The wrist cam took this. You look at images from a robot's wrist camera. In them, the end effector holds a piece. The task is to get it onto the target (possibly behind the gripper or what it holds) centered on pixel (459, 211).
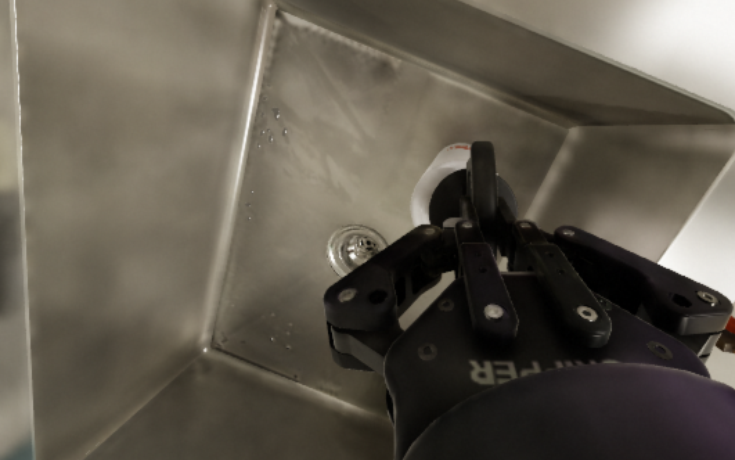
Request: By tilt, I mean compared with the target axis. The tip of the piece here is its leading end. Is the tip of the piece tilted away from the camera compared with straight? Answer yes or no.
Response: yes
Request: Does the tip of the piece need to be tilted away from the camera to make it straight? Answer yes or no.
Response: no
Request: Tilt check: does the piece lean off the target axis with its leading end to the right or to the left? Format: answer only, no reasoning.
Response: Left
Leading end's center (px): [469, 210]
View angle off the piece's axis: 8°
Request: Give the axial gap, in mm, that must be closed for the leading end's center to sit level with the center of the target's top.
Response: Unclear at this size: roughly 0 to 16 mm. A closer look would settle it.
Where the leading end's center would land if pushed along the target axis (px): [469, 206]
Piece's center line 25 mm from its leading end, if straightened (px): [470, 221]
